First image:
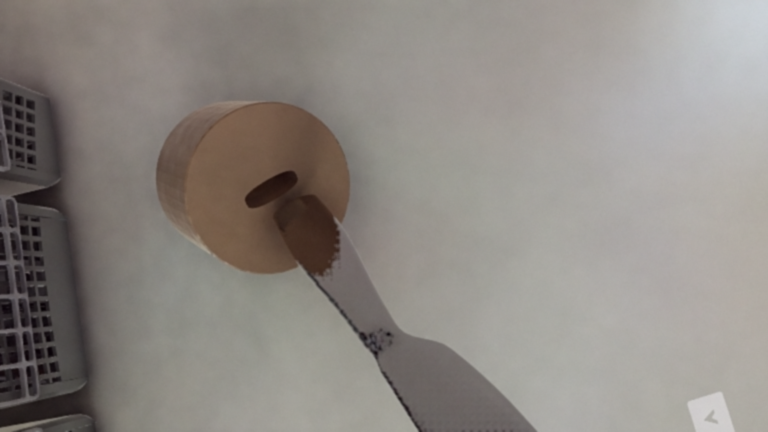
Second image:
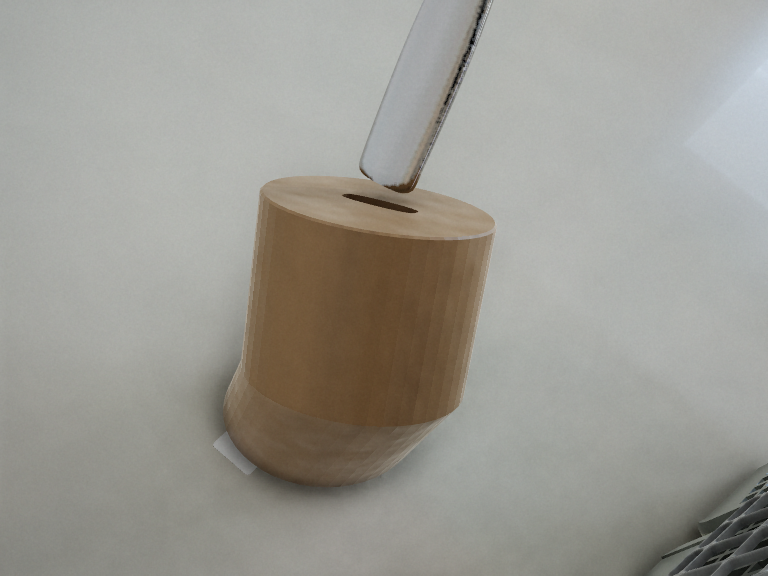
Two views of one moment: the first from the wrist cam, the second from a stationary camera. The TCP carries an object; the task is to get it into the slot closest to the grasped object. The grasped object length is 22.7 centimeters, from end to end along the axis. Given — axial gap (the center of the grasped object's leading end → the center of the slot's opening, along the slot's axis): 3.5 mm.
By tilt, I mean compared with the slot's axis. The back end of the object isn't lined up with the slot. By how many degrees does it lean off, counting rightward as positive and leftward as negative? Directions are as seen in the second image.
+13°

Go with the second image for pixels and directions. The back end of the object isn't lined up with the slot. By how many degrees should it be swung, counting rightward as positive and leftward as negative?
-13°

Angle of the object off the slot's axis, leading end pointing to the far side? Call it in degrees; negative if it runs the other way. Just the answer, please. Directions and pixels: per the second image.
0

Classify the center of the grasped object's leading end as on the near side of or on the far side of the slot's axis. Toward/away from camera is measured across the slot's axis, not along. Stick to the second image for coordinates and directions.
Far side

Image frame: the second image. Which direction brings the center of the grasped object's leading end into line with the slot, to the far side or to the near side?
Near side

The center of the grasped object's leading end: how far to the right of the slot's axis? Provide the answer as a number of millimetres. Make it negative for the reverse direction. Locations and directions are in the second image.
0.1
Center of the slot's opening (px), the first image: (271, 189)
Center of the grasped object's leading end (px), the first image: (293, 205)
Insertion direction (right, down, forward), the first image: [-0.45, -0.13, 0.88]
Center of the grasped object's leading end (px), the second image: (382, 184)
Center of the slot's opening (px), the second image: (379, 203)
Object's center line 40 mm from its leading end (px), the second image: (438, 48)
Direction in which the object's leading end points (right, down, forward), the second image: [-0.37, 0.88, 0.29]
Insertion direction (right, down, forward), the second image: [-0.15, 0.94, 0.30]
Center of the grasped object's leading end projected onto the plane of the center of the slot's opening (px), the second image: (381, 196)
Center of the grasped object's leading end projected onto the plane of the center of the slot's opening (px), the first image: (290, 204)
